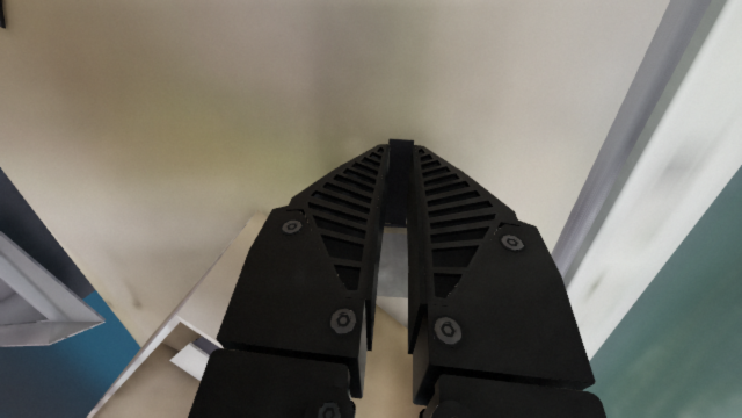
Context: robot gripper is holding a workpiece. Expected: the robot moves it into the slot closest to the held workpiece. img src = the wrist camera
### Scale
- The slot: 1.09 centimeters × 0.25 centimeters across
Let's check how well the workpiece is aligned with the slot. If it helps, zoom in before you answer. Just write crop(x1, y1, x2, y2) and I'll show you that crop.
crop(330, 120, 450, 240)
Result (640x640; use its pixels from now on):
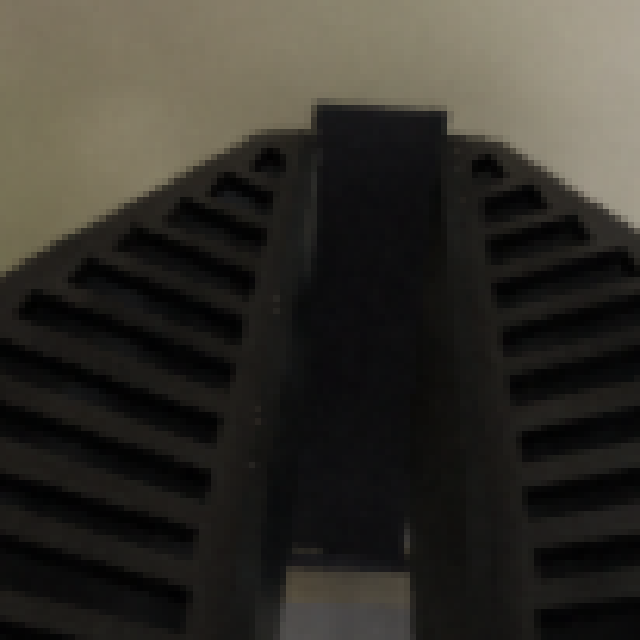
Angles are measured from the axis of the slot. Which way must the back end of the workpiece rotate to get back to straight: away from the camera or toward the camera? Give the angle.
Toward the camera, 4°
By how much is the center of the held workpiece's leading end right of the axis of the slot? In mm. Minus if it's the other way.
0
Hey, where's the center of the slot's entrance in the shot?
(345, 561)
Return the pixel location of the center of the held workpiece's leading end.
(347, 551)
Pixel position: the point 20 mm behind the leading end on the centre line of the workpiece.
(364, 333)
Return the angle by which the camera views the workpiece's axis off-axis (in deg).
61
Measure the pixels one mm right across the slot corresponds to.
11.5
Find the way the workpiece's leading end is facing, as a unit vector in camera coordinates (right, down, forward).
[-0.02, 0.90, 0.43]
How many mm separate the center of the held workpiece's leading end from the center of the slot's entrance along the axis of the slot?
1 mm
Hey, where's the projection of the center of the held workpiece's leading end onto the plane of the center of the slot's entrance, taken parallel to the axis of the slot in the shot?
(347, 564)
